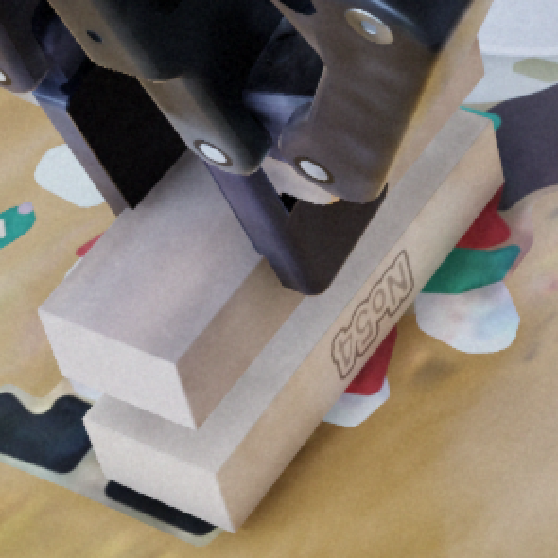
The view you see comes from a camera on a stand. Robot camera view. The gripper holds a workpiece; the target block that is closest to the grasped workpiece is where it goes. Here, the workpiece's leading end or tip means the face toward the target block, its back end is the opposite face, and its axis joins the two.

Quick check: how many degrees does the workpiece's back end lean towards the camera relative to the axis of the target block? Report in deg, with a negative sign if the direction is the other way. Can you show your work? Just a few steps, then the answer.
If it were straight, the workpiece would be seen about 44° from end-on
It's seen about 45° from end-on
Its back end leans 45 - 44 = 1° farther from the camera, so its leading end points closer to the camera
=> -1

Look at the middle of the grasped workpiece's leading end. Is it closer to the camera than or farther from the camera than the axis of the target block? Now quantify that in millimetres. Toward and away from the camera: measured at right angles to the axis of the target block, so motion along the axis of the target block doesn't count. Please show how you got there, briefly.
Leading end at (280, 220), target block at (292, 264)
Gap along the axis ≈ 11.5 mm
Pushed straight on, it lands at (295, 272)
Its miss has a component of 8.0 px closer to the camera
Scale that way ≈ 4.95 px/mm
Offset = 8.0 / 4.95 = 1.6 mm
=> closer, 1.6 mm

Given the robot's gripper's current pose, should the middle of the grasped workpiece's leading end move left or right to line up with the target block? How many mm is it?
0.0 mm

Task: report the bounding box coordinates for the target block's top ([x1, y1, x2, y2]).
[77, 71, 496, 478]

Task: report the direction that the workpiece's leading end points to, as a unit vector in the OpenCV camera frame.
[0.14, 0.65, 0.75]

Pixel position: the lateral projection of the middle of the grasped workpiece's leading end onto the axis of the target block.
(278, 213)
